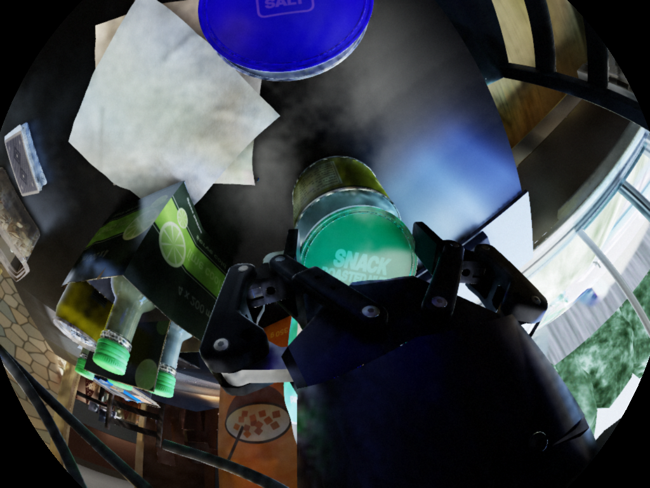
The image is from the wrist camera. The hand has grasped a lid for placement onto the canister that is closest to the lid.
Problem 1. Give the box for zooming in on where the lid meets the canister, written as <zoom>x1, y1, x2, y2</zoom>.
<zoom>280, 130, 530, 380</zoom>
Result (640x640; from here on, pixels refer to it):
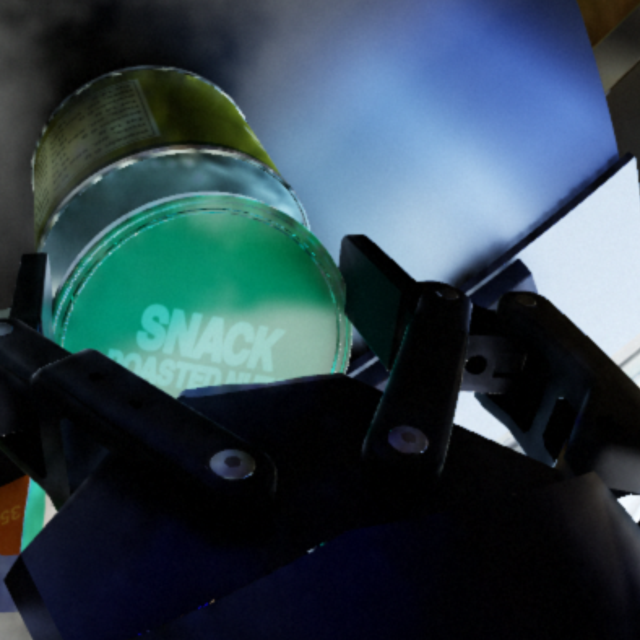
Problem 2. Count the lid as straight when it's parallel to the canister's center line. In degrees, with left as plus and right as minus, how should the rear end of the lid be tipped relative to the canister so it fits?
+7°
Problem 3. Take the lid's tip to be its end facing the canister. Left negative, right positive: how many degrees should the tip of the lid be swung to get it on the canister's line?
7°
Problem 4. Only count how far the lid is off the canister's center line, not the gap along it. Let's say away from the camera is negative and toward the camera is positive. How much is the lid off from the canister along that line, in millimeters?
-6.4 mm
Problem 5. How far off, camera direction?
6.4 mm too far from the camera.
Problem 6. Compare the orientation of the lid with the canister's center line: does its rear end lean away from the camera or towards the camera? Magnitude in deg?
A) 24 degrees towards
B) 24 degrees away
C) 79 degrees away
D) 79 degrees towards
A
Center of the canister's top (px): (177, 276)
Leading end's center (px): (202, 349)
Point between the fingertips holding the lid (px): (193, 256)
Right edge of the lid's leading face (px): (342, 297)
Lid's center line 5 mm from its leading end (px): (206, 356)
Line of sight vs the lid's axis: 26 degrees
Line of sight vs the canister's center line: 42 degrees
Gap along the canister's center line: 24.9 mm
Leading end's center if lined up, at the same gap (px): (195, 335)
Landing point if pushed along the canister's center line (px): (184, 290)
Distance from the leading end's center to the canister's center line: 6.4 mm
